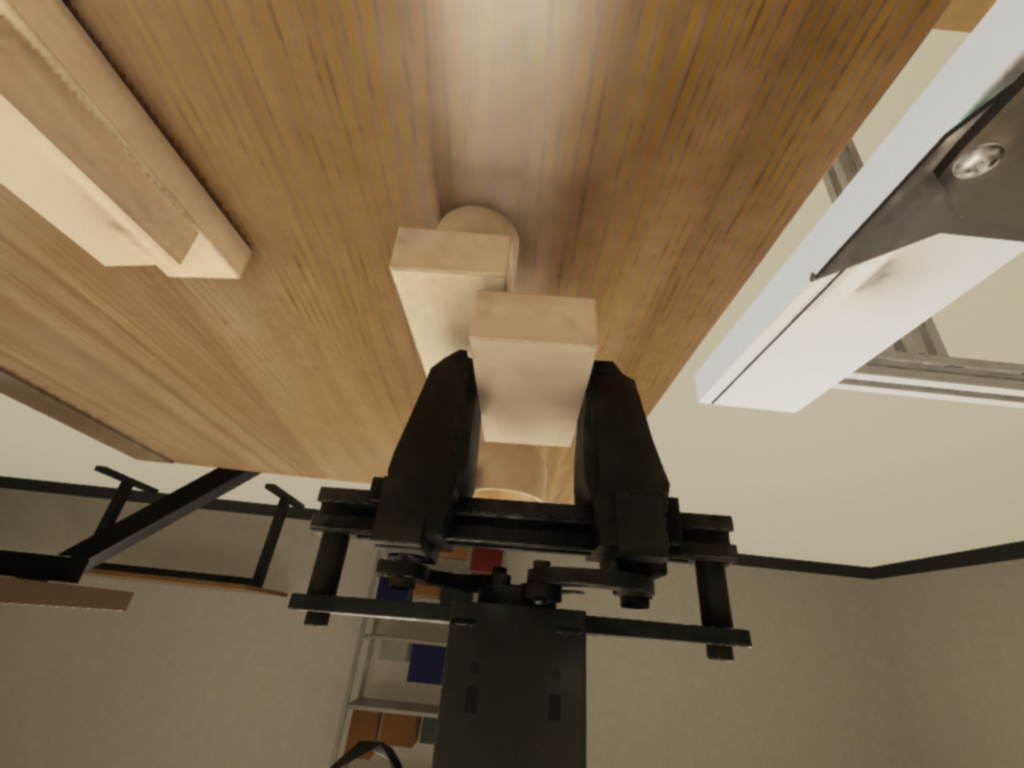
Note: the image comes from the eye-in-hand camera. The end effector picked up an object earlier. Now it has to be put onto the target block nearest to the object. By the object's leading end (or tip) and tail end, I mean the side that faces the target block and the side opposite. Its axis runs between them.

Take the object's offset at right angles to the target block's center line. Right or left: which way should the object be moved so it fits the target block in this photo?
left
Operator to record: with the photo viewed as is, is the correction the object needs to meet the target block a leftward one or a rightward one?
Leftward
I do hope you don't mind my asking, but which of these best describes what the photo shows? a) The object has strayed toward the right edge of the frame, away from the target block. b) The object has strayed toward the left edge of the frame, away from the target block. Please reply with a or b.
a
